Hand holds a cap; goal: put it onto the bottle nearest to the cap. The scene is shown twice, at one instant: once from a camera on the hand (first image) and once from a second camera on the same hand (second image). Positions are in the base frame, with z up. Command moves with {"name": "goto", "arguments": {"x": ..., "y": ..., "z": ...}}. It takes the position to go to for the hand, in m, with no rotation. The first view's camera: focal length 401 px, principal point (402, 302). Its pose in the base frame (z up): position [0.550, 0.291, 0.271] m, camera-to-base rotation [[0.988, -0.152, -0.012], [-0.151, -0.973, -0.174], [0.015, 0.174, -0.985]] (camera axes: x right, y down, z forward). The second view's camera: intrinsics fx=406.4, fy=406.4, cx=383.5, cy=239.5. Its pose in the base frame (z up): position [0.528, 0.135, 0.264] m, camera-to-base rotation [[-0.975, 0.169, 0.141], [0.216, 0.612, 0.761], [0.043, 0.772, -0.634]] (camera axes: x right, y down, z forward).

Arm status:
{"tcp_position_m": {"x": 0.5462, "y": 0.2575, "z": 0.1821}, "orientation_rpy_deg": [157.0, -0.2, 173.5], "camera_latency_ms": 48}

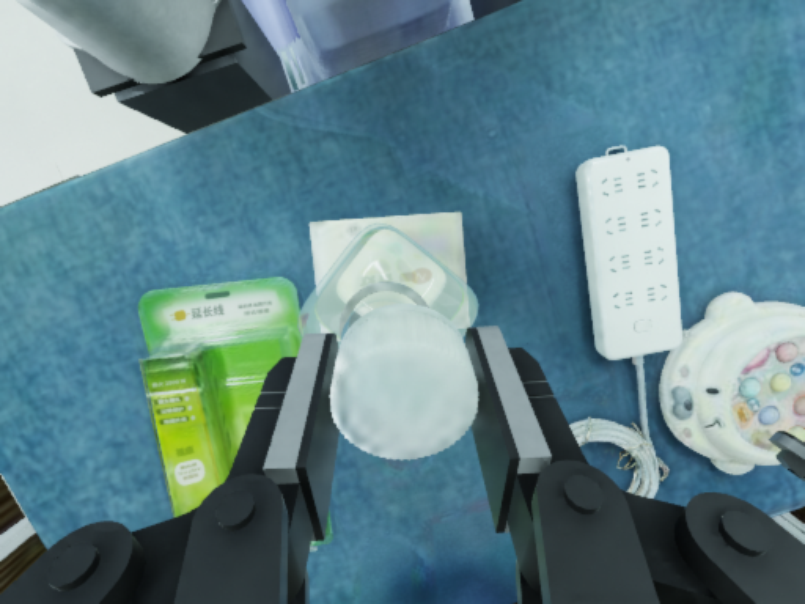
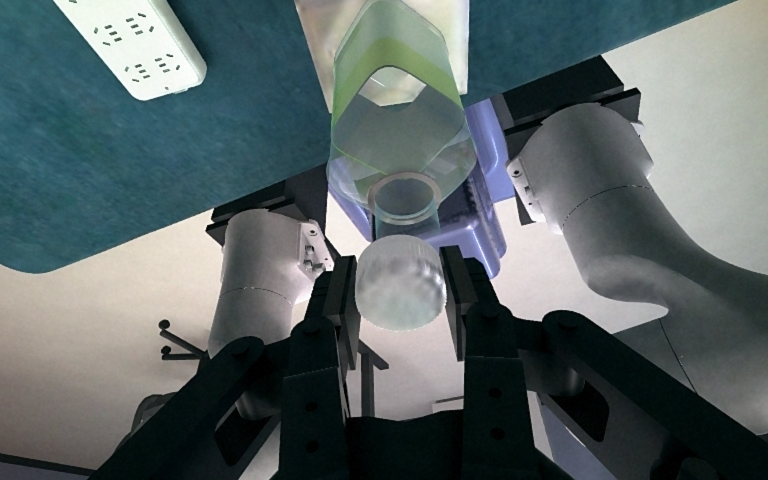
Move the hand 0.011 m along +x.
{"name": "goto", "arguments": {"x": 0.5572, "y": 0.2575, "z": 0.1821}}
